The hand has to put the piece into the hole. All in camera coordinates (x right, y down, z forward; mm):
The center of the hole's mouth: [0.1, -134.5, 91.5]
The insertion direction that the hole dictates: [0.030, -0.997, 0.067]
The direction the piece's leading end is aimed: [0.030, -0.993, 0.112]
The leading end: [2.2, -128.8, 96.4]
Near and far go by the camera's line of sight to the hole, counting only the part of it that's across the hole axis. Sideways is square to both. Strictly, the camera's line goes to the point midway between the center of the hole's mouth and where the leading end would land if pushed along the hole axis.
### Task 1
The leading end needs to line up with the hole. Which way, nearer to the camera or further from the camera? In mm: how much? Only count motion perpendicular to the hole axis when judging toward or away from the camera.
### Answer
5.2 mm nearer
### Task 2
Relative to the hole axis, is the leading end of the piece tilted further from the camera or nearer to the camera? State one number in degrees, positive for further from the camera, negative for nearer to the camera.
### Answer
3
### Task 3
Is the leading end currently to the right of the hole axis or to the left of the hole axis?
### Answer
Right
